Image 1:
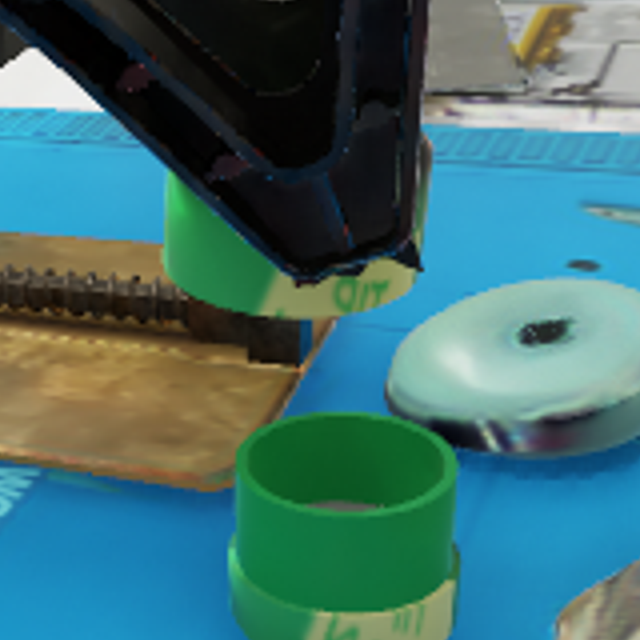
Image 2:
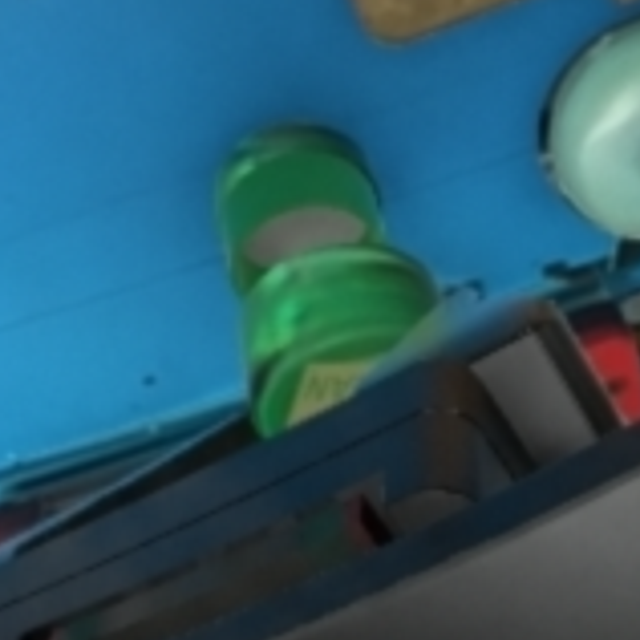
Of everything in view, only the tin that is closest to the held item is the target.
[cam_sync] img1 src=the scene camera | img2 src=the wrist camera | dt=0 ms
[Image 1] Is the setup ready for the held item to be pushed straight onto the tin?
No. Swing the held item's back end 4° left, pivoting on its leading end. Move the held item 6.7 mm right and 6.0 mm towards the camera. Then slide it straight on.
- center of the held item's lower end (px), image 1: [288, 262]
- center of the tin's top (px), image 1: [344, 460]
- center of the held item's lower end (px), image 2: [340, 320]
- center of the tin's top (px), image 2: [310, 266]
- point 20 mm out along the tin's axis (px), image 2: [327, 347]
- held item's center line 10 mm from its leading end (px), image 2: [352, 370]
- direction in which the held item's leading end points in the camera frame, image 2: [-0.09, -0.53, 0.84]
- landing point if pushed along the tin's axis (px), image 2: [318, 221]
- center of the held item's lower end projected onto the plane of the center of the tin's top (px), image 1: [288, 436]
